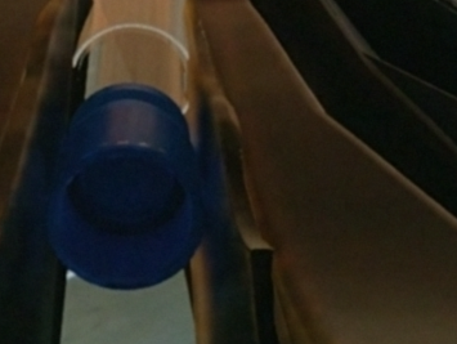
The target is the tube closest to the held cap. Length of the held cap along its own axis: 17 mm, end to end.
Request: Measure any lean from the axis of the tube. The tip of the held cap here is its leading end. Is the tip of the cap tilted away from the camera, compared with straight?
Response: Yes
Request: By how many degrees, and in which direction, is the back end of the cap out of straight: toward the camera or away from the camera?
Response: 6°, toward the camera
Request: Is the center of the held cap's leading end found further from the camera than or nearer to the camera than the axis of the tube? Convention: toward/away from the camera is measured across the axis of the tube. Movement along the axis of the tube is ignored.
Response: further
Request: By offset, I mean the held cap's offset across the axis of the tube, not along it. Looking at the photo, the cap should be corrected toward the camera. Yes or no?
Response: Yes
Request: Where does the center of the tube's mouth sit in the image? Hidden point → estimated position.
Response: (132, 81)
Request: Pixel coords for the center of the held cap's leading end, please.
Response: (129, 132)
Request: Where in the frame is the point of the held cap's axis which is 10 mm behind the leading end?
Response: (126, 181)
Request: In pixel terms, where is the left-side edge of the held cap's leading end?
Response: (69, 129)
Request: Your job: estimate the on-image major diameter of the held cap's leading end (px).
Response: 120
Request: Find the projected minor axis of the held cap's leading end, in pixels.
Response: 110
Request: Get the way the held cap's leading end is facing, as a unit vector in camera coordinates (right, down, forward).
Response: [0.00, -0.25, 0.97]
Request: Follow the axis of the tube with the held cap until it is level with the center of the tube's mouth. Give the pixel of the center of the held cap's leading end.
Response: (131, 96)
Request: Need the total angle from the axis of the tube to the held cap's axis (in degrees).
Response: 6
